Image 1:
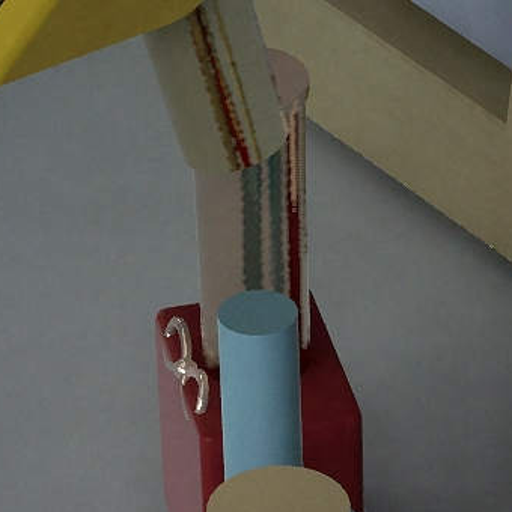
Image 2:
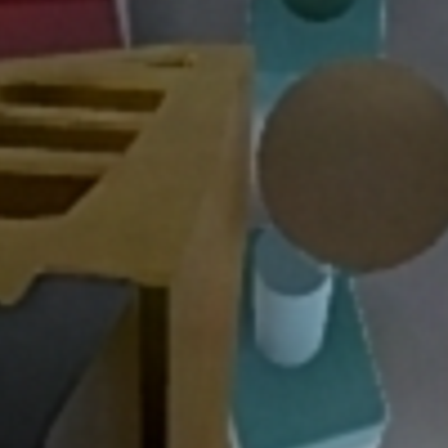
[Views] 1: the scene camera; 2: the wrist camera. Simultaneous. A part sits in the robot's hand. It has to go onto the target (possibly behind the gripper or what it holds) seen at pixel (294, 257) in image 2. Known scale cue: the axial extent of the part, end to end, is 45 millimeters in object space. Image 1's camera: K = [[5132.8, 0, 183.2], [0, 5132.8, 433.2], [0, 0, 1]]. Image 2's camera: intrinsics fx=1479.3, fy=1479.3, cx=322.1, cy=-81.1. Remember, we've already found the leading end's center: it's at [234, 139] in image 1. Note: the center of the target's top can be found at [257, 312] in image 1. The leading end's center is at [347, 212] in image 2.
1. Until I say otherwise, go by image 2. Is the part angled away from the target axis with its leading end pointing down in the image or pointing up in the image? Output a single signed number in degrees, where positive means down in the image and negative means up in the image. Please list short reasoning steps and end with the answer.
Leading end at [347, 212]
30 mm back along its center line: [356, 182]
If it were straight, that would be at [367, 101]
The difference has a component of 78.6 px down in the image
At about 12.02 px/mm, that's 78.6 / 12.02 = 6.5 mm
Its tail end leans asin(6.5 / 30) = 13° that way, so its leading end points up in the image
Answer: -13

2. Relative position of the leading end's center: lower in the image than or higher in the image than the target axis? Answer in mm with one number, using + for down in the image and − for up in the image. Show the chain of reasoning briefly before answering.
Leading end at [347, 212], target at [294, 257]
Gap along the axis ≈ 27.2 mm
Pushed straight on, it lands at [335, 282]
Its miss has a component of 25.2 px down in the image
Scale that way ≈ 8.67 px/mm
Offset = 25.2 / 8.67 = 2.9 mm
Answer: 2.9

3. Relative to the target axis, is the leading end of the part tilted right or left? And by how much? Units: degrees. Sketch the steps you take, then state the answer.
Leading end at [347, 212]
30 mm back along its center line: [356, 182]
If it were straight, that would be at [367, 101]
The difference has a component of 11.5 px left
At about 12.6 px/mm, that's 11.5 / 12.6 = 0.9 mm
Its tail end leans asin(0.9 / 30) = 2° that way, so its leading end points right
Answer: right, 2°
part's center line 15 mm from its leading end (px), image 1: [200, 30]
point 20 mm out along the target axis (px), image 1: [251, 167]
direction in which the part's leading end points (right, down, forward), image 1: [0.26, 0.77, 0.59]
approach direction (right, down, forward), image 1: [0.04, 0.81, 0.59]
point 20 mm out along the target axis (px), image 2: [298, 204]
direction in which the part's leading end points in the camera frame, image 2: [-0.01, 0.27, 0.96]
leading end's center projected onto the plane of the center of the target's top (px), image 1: [243, 339]
